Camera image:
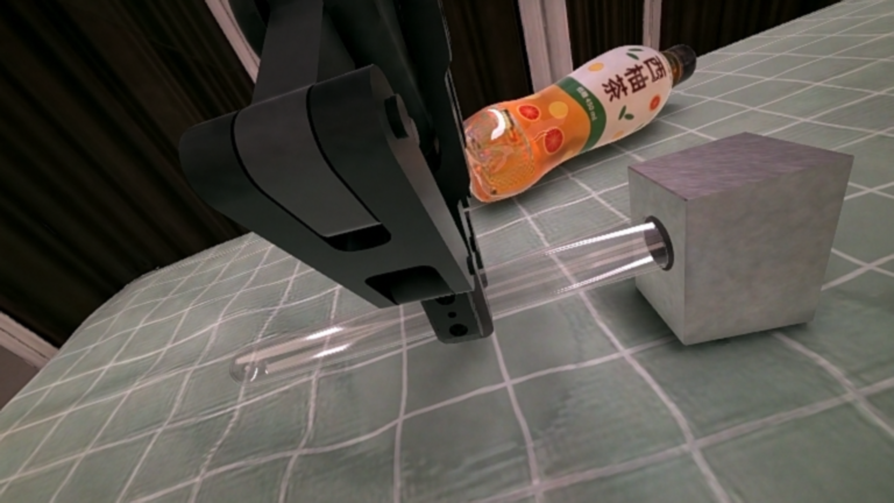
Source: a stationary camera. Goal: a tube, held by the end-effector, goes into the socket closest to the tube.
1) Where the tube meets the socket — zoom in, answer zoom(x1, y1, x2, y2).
zoom(410, 90, 690, 370)
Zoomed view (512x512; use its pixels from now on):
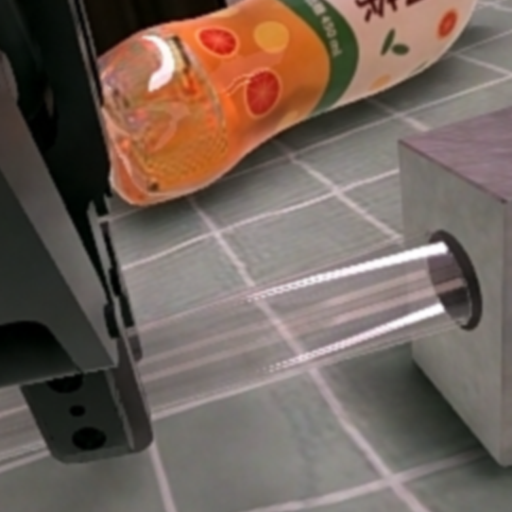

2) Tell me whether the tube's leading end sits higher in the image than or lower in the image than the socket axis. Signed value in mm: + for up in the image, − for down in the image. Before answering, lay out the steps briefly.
Leading end at (445, 276), socket at (452, 280)
Gap along the axis ≈ 2.0 mm
Pushed straight in, it lands at (456, 273)
Its miss has a component of 5.6 px up in the image
Scale that way ≈ 5.09 px/mm
Offset = 5.6 / 5.09 = 1.1 mm
Final answer: 1.1

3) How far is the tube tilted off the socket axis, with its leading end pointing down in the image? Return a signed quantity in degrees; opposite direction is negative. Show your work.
Leading end at (445, 276)
50 mm back along its center line: (200, 352)
If it were straight, that would be at (195, 338)
The difference has a component of 14.9 px down in the image
At about 4.69 px/mm, that's 14.9 / 4.69 = 3.2 mm
Its tail end leans asin(3.2 / 50) = 4° that way, so its leading end points up in the image
Final answer: -4

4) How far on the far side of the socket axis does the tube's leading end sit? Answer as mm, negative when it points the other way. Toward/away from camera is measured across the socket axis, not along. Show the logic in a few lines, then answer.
Leading end at (445, 276), socket at (452, 280)
Gap along the axis ≈ 2.0 mm
Pushed straight in, it lands at (456, 273)
Its miss has a component of 5.2 px closer to the camera
Scale that way ≈ 2.19 px/mm
Offset = 5.2 / 2.19 = 2.4 mm
Final answer: -2.4

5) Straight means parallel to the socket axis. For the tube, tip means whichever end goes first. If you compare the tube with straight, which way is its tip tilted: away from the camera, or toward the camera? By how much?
Toward the camera, 5 degrees

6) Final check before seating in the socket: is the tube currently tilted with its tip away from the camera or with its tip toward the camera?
It is tilted with its tip 5° toward the camera.

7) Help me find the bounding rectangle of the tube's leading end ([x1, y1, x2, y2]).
[421, 228, 472, 324]

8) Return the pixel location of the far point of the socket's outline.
(432, 285)

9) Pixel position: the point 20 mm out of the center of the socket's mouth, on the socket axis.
(349, 305)

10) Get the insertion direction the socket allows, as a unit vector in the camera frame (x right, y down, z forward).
[0.95, -0.26, -0.18]

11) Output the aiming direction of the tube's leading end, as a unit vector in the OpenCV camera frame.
[0.91, -0.32, -0.25]
